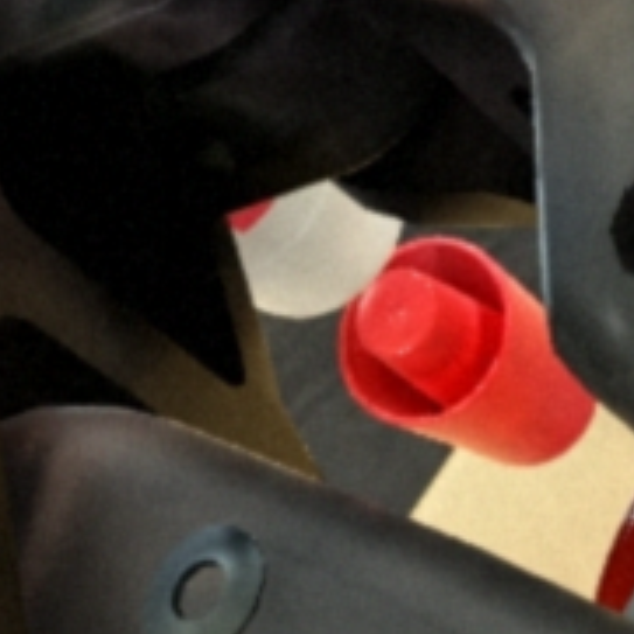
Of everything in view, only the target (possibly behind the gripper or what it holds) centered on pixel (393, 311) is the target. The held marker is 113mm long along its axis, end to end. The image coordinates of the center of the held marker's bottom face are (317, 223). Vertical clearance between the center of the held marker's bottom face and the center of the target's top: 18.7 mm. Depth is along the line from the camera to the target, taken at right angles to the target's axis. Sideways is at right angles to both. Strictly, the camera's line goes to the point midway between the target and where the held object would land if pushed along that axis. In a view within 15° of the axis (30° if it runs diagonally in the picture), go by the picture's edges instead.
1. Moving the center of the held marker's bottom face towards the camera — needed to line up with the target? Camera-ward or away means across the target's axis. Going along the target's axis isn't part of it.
No
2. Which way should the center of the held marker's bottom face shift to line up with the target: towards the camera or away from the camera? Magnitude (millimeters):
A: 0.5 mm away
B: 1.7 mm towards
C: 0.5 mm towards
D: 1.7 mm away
D
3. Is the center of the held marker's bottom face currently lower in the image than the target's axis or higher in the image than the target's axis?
Higher
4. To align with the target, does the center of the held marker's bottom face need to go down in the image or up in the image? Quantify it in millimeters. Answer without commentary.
Down, 3.0 mm
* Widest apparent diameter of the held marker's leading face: 204 px
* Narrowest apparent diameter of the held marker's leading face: 161 px
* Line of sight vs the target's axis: 37 degrees
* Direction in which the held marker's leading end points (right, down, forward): [0.60, 0.37, 0.71]
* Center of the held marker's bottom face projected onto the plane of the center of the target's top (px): (423, 292)
